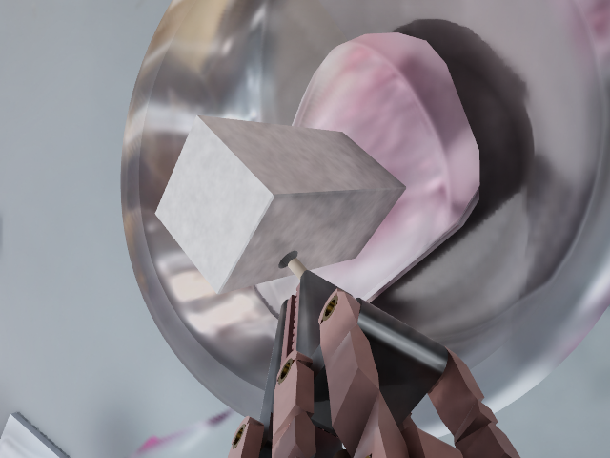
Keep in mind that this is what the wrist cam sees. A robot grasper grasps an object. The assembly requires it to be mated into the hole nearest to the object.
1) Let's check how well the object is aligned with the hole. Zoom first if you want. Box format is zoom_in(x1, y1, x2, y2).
zoom_in(220, 210, 320, 310)
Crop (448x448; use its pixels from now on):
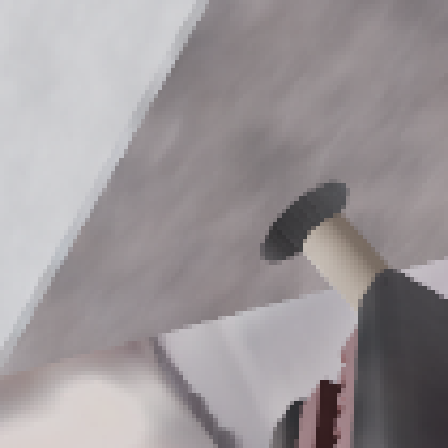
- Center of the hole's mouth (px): [304, 222]
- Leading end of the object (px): [324, 234]
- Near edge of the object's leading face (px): [317, 226]
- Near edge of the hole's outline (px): [289, 205]
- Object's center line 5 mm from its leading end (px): [360, 274]
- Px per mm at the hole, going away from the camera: 4.4
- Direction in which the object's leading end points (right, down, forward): [-0.62, -0.66, 0.41]
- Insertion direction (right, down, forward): [-0.63, -0.65, 0.42]
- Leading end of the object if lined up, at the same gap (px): [345, 267]
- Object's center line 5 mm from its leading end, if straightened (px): [360, 274]
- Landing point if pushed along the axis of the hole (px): [282, 188]
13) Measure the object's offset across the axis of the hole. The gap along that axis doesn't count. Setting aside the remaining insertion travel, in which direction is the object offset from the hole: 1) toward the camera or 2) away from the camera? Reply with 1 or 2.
1
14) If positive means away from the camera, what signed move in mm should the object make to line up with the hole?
+8.9 mm
